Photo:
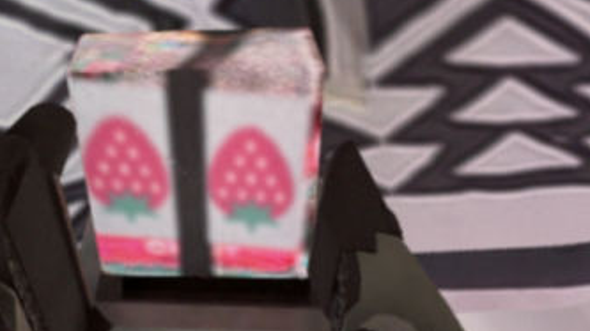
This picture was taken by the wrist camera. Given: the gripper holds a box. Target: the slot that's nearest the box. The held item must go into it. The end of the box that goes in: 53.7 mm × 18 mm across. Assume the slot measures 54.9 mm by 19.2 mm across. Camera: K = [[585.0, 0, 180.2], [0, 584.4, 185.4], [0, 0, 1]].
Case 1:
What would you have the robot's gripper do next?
Swing the box's tail end 8.3 degrees away from the viewer, pivoting on its leading end. Move the box 0.004 m to the right and 0.002 m toward the viewer. Then slide it straight in.
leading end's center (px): (205, 252)
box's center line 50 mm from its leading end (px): (213, 84)
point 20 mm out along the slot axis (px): (224, 215)
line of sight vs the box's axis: 45.5 degrees
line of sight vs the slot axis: 51.5 degrees
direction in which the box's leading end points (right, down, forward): [-0.01, 0.79, 0.62]
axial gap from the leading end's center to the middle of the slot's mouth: 0.007 m
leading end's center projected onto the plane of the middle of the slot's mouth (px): (204, 272)
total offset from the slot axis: 0.004 m
